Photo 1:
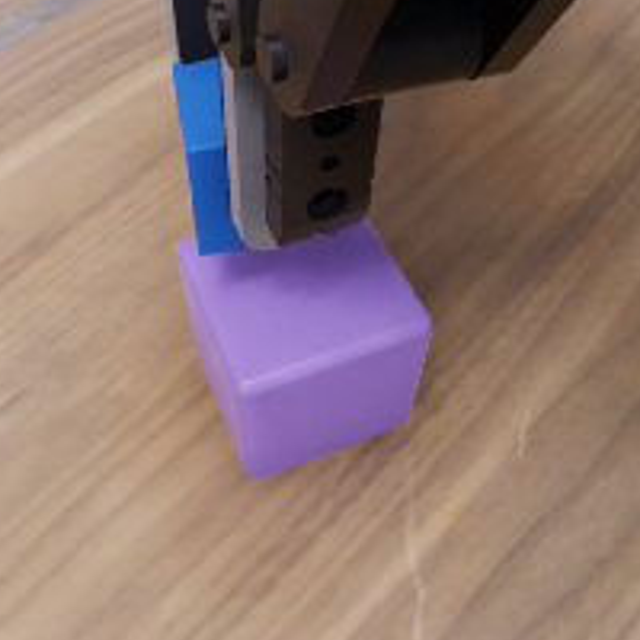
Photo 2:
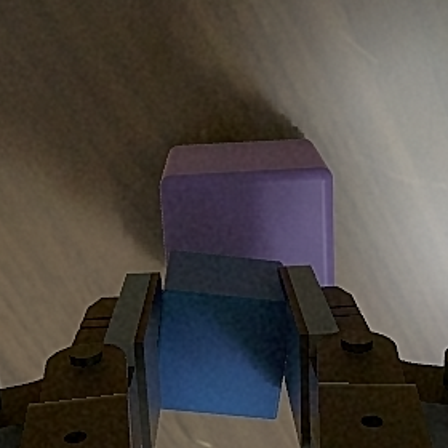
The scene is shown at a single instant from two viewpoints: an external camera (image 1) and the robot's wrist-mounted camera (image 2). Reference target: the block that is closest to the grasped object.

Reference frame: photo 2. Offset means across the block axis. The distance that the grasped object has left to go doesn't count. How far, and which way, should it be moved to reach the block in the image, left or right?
7.8 mm right
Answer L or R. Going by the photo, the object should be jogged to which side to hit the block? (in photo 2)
R
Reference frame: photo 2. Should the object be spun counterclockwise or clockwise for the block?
Counterclockwise
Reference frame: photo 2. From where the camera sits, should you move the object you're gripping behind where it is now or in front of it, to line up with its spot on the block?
In front
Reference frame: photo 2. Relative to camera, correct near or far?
Near
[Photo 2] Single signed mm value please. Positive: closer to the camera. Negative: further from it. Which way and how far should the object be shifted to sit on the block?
5.3
